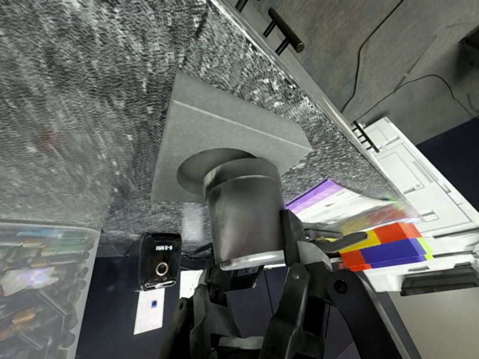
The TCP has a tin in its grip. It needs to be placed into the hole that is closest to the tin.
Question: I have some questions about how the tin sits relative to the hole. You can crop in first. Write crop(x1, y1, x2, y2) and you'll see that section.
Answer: crop(140, 90, 340, 290)
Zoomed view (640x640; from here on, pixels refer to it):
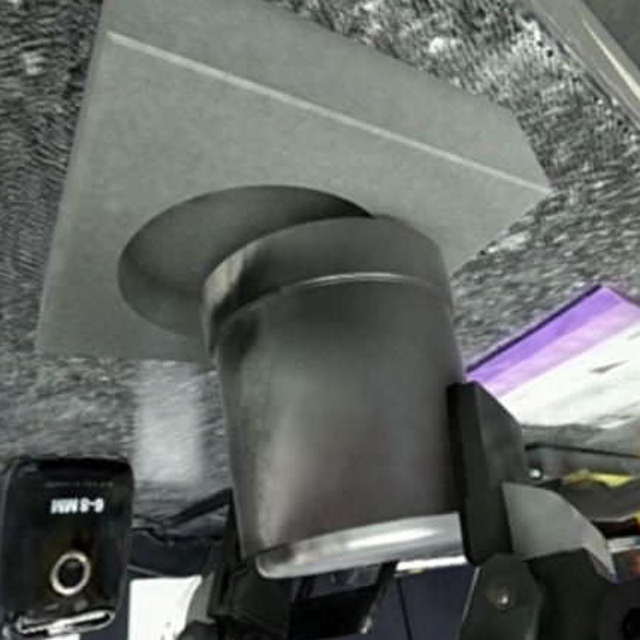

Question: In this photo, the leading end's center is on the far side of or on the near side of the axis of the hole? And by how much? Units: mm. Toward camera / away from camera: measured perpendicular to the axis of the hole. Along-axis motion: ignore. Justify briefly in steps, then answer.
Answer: Leading end at [323, 295], hole at [259, 279]
Gap along the axis ≈ 3.3 mm
Pushed straight in, it lands at [322, 286]
Its miss has a component of 15.0 px to the far side
Scale that way ≈ 1.79 px/mm
Offset = 15.0 / 1.79 = 8.4 mm
Answer: 8.4 mm to the far side

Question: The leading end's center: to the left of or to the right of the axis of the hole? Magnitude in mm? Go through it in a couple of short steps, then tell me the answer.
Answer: Leading end at [323, 295], hole at [259, 279]
Gap along the axis ≈ 3.3 mm
Pushed straight in, it lands at [322, 286]
Its miss has a component of 61.3 px right
Scale that way ≈ 3.33 px/mm
Offset = 61.3 / 3.33 = 18.4 mm
Answer: 18.4 mm right

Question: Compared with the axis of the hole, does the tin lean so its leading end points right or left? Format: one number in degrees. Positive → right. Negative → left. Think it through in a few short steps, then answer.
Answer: Leading end at [323, 295]
50 mm back along its center line: [354, 461]
If it were straight, that would be at [353, 461]
The difference has a component of 1.4 px right
At about 3.89 px/mm, that's 1.4 / 3.89 = 0.4 mm
Its tail end leans asin(0.4 / 50) = 0° that way
Answer: 0
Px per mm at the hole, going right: 3.4
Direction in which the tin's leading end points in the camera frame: [-0.15, -0.85, 0.51]
